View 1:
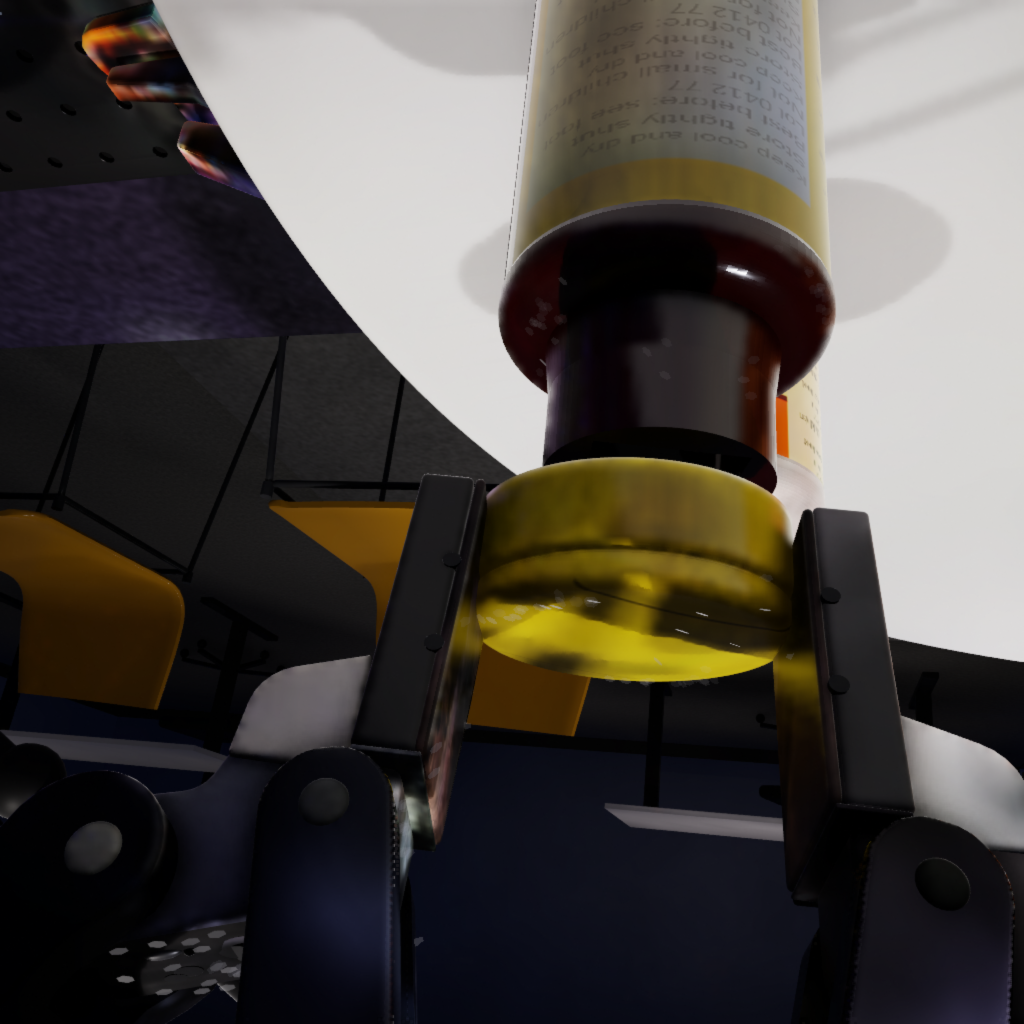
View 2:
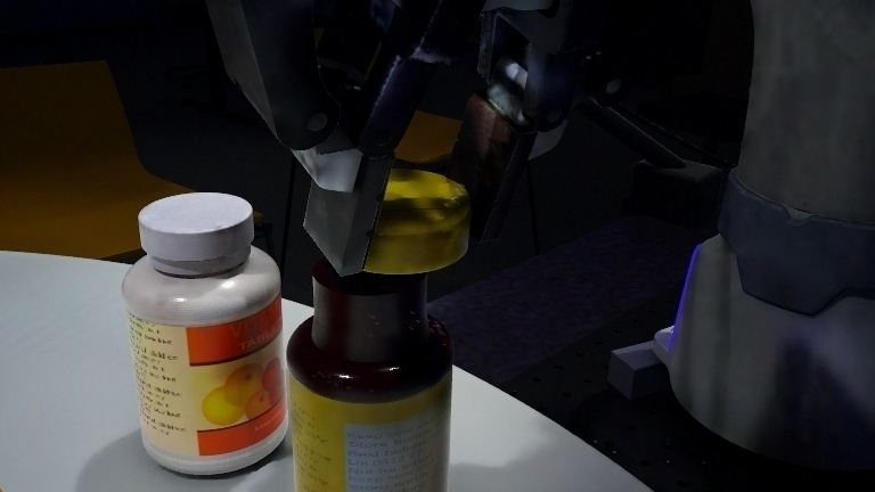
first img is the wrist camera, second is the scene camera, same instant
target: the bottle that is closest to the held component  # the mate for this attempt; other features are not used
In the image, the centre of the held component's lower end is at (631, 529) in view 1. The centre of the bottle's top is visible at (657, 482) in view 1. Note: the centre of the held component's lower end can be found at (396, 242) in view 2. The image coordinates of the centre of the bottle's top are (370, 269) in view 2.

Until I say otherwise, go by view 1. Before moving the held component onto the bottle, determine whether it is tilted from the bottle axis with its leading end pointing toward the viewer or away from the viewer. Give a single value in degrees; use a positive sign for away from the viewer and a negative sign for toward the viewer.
1.1
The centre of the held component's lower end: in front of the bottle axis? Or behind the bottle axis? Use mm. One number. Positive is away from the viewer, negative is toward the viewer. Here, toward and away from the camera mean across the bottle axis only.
-8.3
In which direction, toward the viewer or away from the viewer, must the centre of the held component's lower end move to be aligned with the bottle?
away
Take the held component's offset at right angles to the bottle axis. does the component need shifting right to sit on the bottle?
yes
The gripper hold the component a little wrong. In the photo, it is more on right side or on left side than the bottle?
Left side
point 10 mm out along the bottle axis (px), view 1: (654, 548)
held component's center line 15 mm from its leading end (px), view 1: (627, 641)
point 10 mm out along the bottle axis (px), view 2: (369, 238)
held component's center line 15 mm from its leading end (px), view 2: (396, 191)
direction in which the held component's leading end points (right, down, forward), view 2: [-0.03, 0.91, 0.42]
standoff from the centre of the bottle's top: 10.8 mm
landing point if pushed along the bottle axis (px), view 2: (396, 277)
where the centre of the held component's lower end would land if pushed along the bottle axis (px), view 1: (635, 455)
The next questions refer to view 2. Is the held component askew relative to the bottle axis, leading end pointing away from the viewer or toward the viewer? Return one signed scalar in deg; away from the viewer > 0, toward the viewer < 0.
1.0
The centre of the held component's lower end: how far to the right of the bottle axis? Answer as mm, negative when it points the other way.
7.4
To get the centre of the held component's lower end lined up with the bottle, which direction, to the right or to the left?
left
